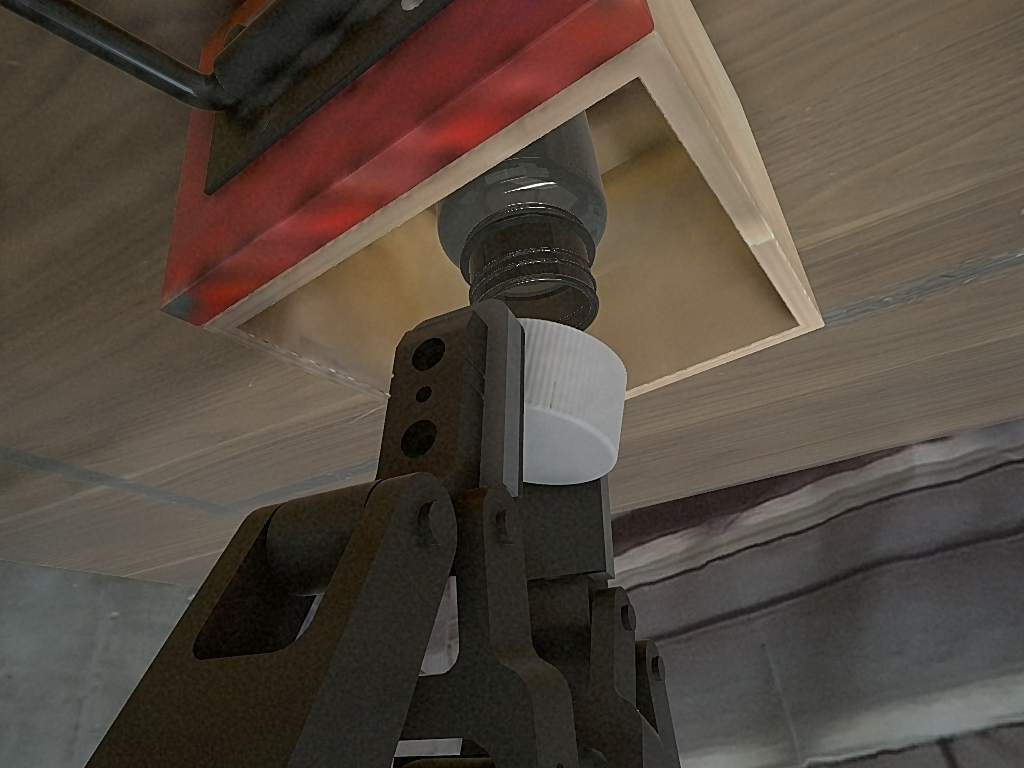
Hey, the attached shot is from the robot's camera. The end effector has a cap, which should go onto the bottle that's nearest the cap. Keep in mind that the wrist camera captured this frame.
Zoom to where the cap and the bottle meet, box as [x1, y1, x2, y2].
[260, 120, 730, 590]
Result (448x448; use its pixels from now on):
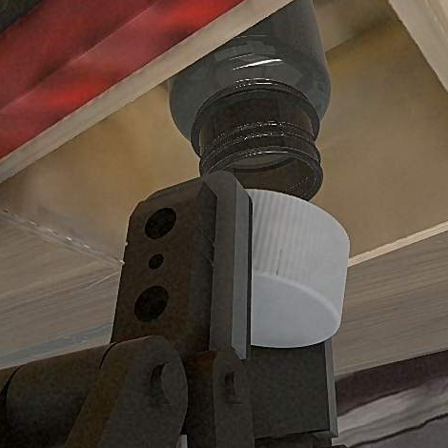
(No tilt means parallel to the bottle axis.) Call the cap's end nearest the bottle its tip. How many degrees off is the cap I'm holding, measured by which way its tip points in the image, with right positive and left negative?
16°
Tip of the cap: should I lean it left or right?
Left.
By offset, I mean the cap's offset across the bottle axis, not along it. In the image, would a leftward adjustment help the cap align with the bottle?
No
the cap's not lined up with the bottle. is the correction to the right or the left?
to the right
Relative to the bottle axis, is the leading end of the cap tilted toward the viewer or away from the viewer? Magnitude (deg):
away, 4 degrees
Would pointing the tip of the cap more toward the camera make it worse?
No
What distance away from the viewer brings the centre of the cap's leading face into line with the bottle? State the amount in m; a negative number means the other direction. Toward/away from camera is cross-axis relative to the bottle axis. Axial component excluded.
+0.0200
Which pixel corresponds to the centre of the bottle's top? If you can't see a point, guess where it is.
(263, 188)
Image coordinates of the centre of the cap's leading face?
(265, 237)
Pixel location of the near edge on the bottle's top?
(258, 152)
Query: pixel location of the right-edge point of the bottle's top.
(324, 179)
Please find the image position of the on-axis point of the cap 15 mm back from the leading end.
(253, 298)
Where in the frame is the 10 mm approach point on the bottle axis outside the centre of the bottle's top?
(267, 220)
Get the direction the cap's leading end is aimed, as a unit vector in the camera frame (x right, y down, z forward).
[0.18, -0.86, 0.48]
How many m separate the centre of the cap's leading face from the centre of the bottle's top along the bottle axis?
0.0255 m
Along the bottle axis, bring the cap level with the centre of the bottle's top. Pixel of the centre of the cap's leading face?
(252, 144)
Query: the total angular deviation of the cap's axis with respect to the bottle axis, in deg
17 degrees
